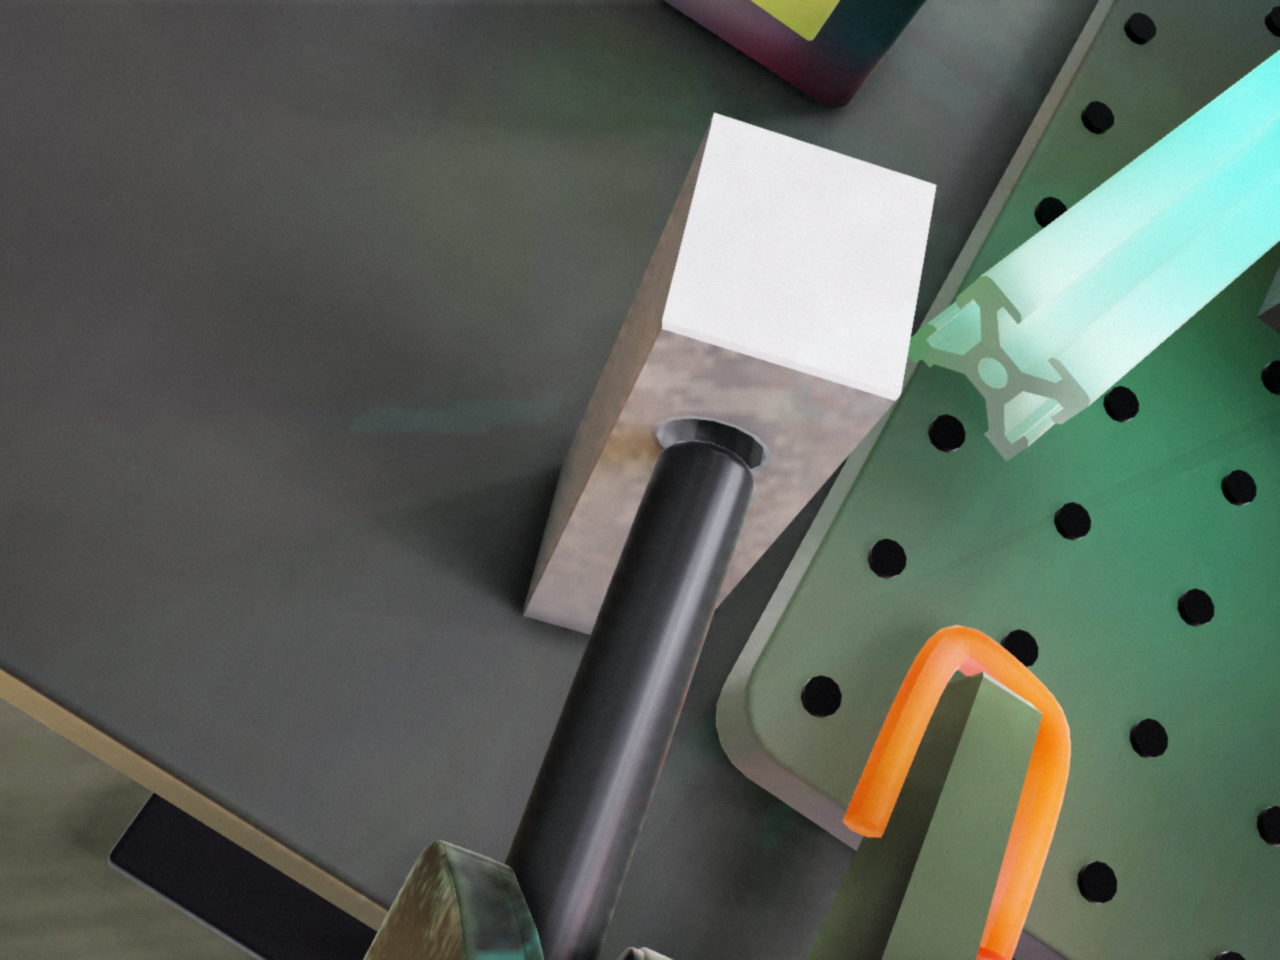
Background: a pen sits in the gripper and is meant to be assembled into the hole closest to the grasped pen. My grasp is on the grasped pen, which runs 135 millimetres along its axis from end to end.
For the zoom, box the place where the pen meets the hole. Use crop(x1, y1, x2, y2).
crop(470, 310, 920, 760)
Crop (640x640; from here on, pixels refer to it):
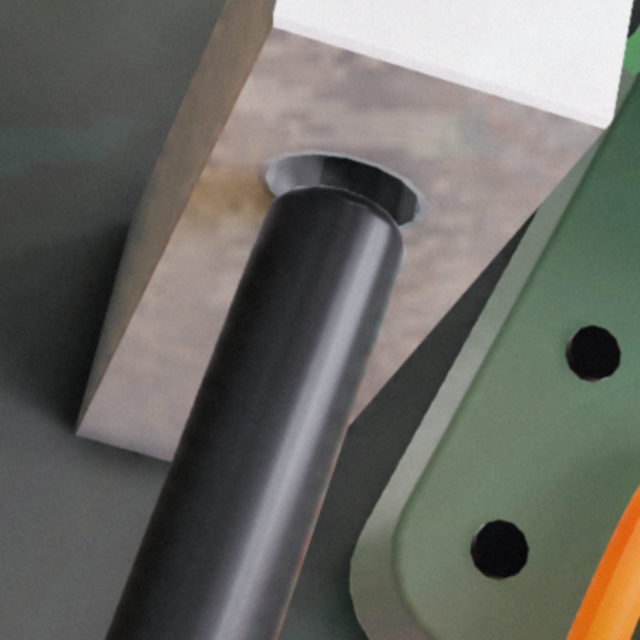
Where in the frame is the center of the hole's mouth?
(342, 193)
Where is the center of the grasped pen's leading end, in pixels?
(341, 216)
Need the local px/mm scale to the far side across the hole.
5.9
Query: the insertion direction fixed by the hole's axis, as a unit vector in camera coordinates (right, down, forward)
[0.22, -0.88, 0.41]
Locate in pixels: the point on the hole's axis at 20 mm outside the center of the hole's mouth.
(287, 438)
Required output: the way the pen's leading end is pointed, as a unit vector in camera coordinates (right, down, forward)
[0.31, -0.81, 0.50]
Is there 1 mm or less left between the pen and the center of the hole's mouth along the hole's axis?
Yes
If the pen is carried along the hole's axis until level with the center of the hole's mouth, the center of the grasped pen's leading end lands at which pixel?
(344, 206)
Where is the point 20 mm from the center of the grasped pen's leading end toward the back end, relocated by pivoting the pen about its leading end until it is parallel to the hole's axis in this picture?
(286, 460)
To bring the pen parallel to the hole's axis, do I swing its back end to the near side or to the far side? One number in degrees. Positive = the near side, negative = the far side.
-6
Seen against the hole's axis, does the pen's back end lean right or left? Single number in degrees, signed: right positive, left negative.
-6
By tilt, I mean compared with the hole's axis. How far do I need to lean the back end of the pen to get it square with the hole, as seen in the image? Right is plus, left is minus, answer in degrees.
6°
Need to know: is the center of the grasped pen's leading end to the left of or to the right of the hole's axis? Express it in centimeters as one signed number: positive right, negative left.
0.03
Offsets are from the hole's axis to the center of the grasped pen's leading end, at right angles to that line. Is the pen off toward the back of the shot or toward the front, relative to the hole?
Toward the back
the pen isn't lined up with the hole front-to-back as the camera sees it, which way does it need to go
forward, toward the camera
